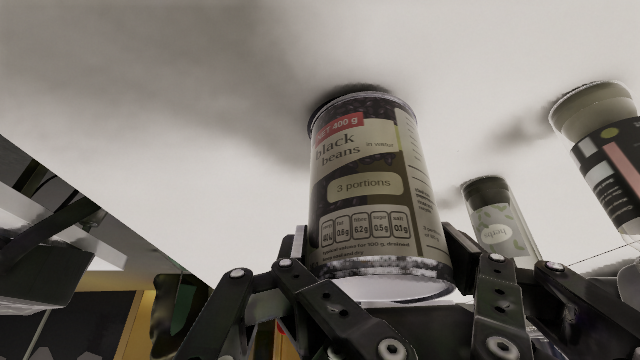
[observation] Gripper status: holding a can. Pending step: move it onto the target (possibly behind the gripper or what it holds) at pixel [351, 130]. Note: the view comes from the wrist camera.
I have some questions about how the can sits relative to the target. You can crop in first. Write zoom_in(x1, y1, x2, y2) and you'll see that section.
zoom_in(150, 0, 490, 340)
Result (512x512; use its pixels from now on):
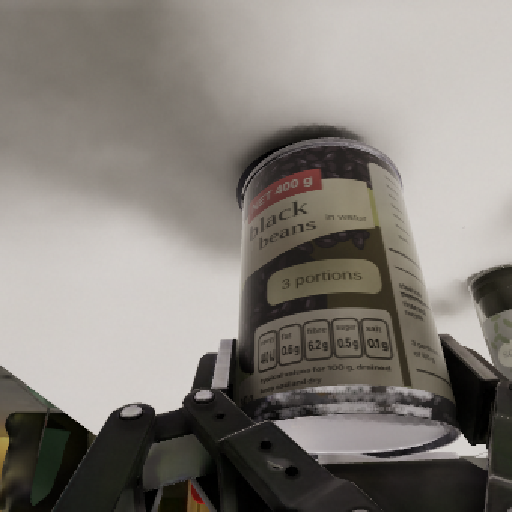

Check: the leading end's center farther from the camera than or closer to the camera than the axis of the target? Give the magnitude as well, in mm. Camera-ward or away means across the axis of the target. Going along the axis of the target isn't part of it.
closer, 5.3 mm

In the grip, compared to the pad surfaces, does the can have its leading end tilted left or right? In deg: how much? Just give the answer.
right, 2°

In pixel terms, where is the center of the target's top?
(303, 196)

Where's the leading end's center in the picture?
(319, 201)

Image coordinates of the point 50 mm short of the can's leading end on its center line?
(328, 291)

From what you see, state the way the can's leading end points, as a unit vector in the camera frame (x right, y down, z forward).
[0.01, -0.83, 0.55]

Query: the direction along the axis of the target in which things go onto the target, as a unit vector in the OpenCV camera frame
[-0.01, -0.84, 0.55]

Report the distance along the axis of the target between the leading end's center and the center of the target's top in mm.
9.3 mm

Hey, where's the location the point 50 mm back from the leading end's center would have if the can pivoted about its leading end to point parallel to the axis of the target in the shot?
(331, 292)

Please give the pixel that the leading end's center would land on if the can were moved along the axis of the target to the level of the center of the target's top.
(318, 187)

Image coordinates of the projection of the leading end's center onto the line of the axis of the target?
(305, 210)
